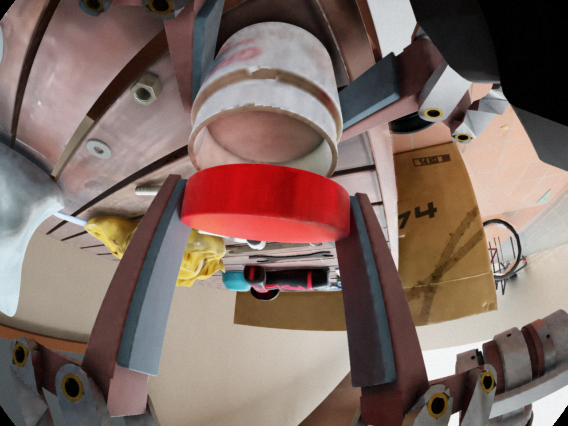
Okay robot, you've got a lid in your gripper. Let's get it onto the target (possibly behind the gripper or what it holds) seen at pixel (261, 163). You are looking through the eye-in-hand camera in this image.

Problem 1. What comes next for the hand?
Swing the lid's tail end 11° towards the camera, pivoting on its leading end. Shift the lid 3.1 mm left and 7.3 mm towards the camera. Then slide it straight on.
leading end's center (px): x=267, y=197
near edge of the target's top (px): x=266, y=106
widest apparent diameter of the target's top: 151 px
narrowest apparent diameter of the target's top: 91 px
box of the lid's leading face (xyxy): [186, 162, 349, 215]
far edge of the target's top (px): x=259, y=198
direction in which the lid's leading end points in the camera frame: [0.07, -0.97, 0.23]
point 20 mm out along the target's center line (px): x=255, y=218
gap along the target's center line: 8.6 mm
